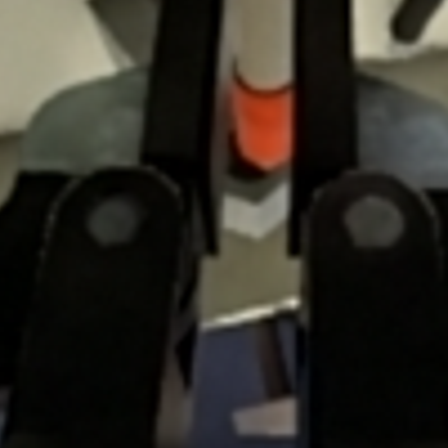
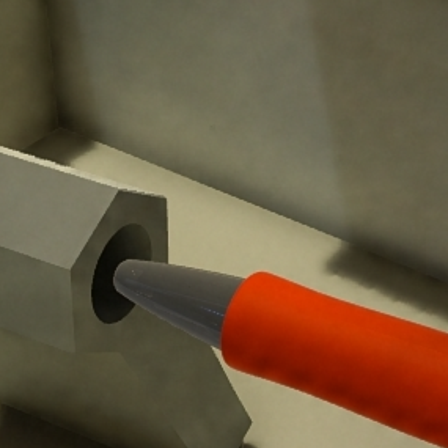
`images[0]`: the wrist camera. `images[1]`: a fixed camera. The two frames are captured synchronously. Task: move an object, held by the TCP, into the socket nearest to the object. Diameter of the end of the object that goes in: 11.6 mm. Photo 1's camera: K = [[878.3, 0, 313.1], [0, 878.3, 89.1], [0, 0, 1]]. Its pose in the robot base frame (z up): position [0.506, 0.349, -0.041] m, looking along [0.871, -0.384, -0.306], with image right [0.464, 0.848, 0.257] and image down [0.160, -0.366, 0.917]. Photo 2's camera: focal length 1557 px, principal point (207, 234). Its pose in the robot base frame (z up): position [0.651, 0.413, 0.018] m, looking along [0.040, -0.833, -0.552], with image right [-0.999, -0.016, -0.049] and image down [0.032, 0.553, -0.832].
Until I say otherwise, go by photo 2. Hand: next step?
Shift the object 4.7 mm away from the viewer. Then push it straight in.
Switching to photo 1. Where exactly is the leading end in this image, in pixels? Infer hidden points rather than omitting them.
(267, 159)
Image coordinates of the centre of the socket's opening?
(248, 154)
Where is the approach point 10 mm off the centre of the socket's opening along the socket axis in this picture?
(247, 141)
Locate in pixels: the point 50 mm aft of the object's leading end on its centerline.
(267, 77)
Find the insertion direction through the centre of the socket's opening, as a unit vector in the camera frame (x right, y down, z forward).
[-0.05, 0.33, 0.94]
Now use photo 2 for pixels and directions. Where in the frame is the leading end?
(121, 274)
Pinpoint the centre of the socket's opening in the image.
(122, 273)
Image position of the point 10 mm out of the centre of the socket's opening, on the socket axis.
(190, 296)
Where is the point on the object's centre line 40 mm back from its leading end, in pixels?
(428, 383)
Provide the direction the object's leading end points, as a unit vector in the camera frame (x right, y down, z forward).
[-0.84, -0.28, 0.46]
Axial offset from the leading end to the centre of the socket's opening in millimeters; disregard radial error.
2.8 mm
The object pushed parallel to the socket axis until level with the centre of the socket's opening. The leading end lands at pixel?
(102, 268)
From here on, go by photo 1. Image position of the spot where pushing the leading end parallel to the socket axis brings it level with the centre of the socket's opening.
(267, 163)
